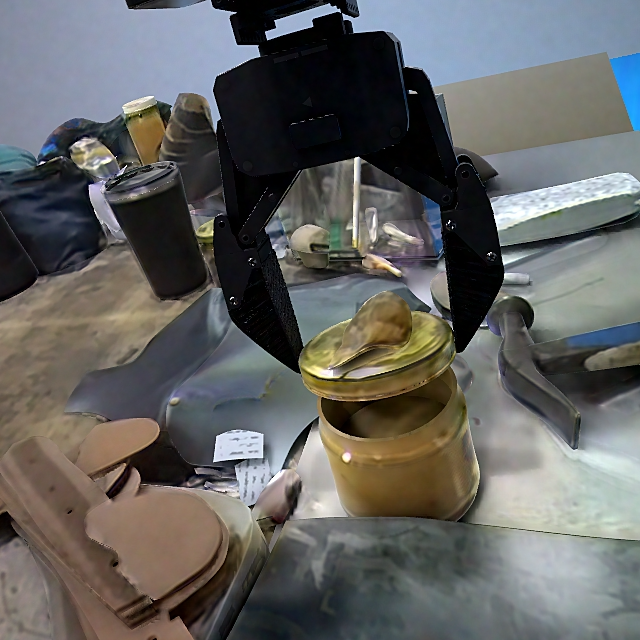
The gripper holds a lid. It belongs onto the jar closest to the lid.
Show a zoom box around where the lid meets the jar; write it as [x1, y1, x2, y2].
[250, 220, 520, 490]
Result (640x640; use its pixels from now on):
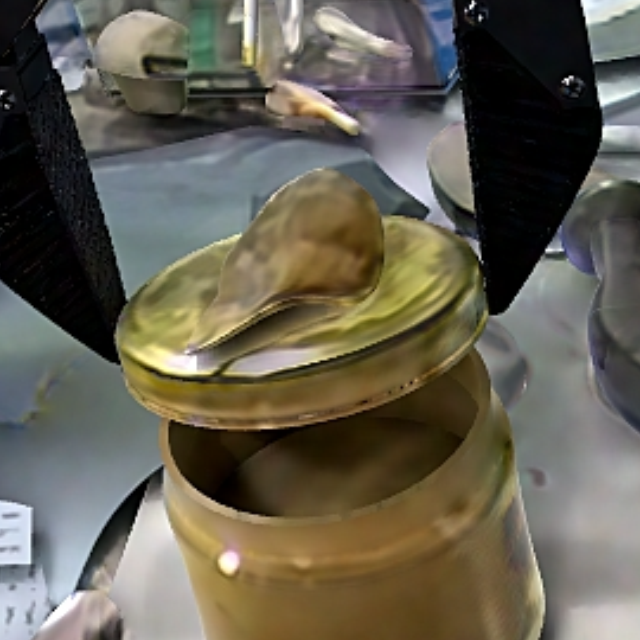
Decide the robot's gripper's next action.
Swing the lid's tail end 9° nearer to the camera, pivoting on its bottom. Then slide it straight on.
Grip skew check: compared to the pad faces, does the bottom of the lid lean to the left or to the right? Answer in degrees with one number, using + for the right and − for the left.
0
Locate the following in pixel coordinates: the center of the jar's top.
(320, 403)
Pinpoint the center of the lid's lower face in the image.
(302, 330)
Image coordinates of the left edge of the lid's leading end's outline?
(122, 369)
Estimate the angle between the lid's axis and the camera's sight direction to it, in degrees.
64°
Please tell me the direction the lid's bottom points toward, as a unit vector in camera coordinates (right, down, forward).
[0.23, 0.90, 0.37]
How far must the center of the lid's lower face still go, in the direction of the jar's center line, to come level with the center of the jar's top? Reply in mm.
21.3 mm
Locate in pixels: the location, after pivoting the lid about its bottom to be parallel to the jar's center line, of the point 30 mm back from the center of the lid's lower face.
(273, 220)
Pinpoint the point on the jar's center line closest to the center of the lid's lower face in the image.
(301, 331)
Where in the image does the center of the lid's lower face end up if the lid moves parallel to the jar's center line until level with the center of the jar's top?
(320, 402)
